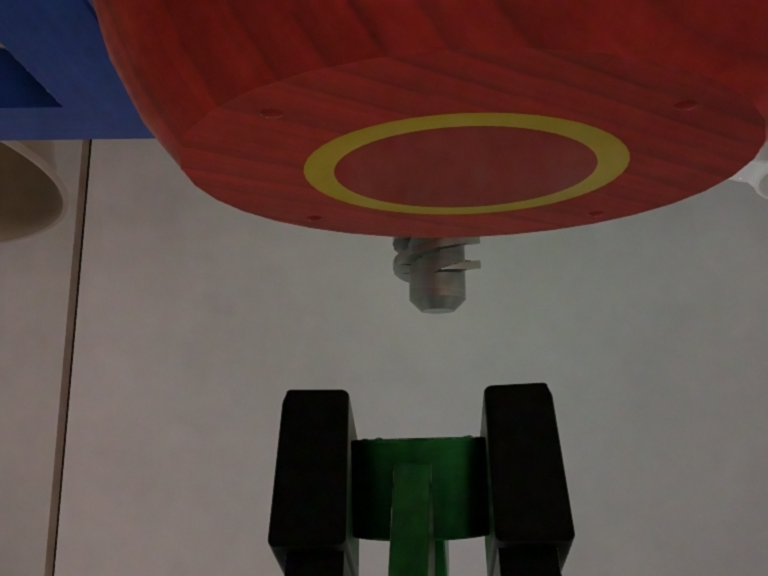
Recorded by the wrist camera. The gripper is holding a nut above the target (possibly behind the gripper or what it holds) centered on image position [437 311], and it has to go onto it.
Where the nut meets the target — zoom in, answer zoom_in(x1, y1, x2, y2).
zoom_in(260, 196, 640, 576)
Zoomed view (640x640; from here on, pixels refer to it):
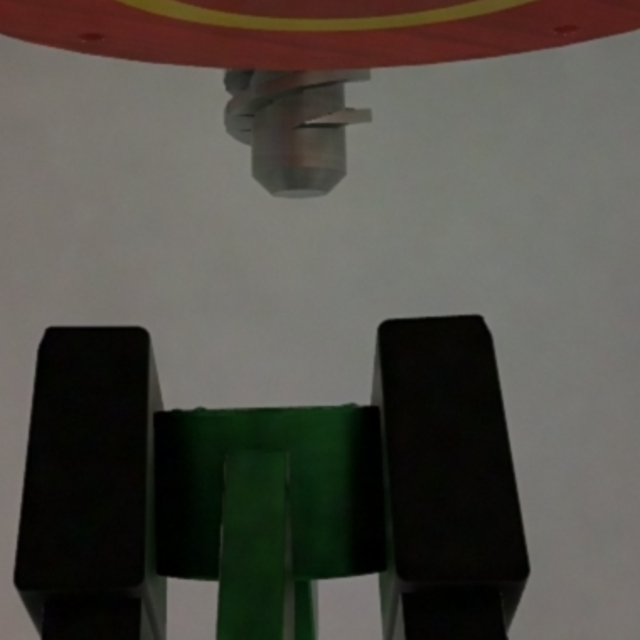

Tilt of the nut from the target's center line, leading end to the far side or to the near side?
near side

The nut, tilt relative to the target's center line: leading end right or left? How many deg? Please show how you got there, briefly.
Leading end at [268, 405]
10 mm back along its center line: [273, 551]
If it were straight, that would be at [267, 551]
The difference has a component of 6.0 px right
At about 14.41 px/mm, that's 6.0 / 14.41 = 0.4 mm
Its tail end leans asin(0.4 / 10) = 2° that way, so its leading end points left
Answer: left, 2°

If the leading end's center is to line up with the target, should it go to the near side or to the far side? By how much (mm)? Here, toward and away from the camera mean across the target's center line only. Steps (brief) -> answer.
Leading end at [268, 405], target at [298, 194]
Gap along the axis ≈ 15.3 mm
Pushed straight on, it lands at [270, 192]
Its miss has a component of 1.7 px to the near side
Scale that way ≈ 2.56 px/mm
Offset = 1.7 / 2.56 = 0.7 mm
Answer: far side, 0.7 mm

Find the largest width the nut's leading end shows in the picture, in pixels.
255 px

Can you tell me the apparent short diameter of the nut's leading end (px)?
3 px

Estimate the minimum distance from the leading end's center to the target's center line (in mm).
2.2 mm
